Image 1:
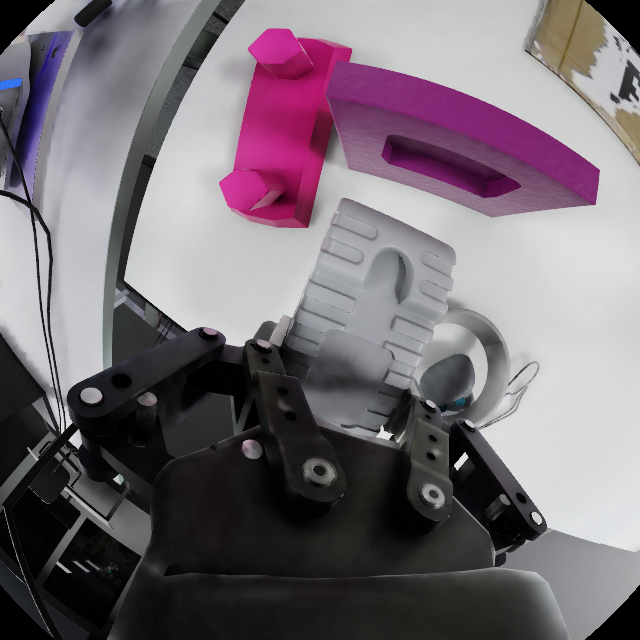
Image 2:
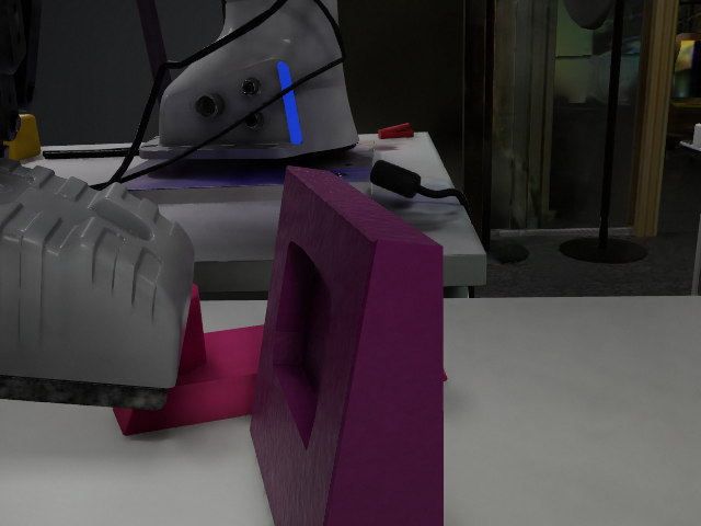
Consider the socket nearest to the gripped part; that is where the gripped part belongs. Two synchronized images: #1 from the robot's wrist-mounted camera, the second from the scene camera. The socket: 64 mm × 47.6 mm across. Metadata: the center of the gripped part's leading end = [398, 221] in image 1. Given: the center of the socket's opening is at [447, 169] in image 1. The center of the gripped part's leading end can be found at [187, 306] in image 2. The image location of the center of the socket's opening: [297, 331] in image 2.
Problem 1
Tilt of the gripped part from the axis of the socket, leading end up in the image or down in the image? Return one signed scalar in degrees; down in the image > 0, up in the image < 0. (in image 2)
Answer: 2
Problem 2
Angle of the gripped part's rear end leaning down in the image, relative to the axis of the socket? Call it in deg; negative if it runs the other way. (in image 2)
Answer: -2
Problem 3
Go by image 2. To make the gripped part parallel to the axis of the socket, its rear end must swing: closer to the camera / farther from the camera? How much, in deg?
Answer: 6 degrees closer
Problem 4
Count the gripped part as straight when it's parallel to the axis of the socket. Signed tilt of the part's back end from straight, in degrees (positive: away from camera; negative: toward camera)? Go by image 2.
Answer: +6°
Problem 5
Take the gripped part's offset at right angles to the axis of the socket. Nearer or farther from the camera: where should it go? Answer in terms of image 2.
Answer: nearer
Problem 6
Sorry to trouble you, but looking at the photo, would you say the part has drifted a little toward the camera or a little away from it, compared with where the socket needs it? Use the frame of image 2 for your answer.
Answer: away
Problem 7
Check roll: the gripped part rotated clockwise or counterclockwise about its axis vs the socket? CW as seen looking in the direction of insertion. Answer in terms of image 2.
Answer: clockwise
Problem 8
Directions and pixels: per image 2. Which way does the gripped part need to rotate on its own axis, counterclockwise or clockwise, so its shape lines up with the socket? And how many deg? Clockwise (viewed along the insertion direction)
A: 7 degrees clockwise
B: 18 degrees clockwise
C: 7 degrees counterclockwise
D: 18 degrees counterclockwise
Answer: C
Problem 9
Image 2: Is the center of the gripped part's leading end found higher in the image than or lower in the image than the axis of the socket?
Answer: higher
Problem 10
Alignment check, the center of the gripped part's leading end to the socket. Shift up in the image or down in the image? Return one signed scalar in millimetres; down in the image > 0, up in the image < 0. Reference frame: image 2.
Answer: 5.6
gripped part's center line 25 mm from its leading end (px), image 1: [377, 270]
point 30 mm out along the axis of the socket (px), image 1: [432, 227]
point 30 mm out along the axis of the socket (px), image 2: [198, 326]
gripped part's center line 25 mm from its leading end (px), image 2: [104, 298]
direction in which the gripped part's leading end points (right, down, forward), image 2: [0.97, 0.12, 0.19]
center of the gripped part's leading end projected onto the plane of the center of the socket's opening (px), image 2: [288, 313]
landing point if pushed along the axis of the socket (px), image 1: [415, 158]
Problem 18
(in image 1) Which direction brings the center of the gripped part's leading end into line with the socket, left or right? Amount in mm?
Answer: 15.8 mm right
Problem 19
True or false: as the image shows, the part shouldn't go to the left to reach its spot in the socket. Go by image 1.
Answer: True
